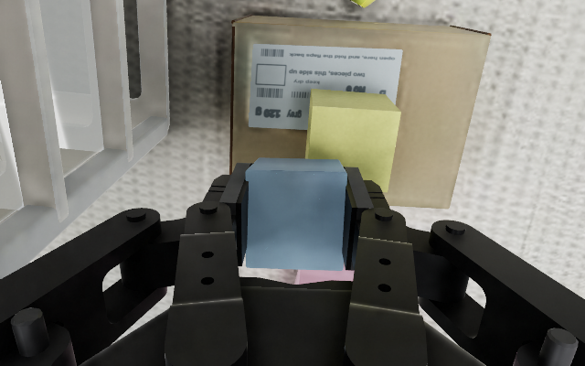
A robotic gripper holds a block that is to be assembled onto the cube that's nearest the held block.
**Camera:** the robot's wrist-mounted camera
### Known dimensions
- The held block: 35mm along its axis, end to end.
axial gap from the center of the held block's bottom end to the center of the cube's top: 5 mm
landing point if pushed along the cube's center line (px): [298, 193]

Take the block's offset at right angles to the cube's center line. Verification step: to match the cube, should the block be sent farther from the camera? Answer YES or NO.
NO
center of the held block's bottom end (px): [297, 199]
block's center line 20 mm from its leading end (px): [296, 210]

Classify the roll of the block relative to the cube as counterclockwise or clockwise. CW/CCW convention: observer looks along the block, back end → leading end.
counterclockwise
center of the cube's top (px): [351, 150]

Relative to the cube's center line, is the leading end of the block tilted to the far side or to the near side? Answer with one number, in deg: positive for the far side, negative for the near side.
13.4

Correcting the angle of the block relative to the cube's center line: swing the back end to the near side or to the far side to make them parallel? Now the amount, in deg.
13.4 deg to the far side
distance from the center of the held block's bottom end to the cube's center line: 29 mm
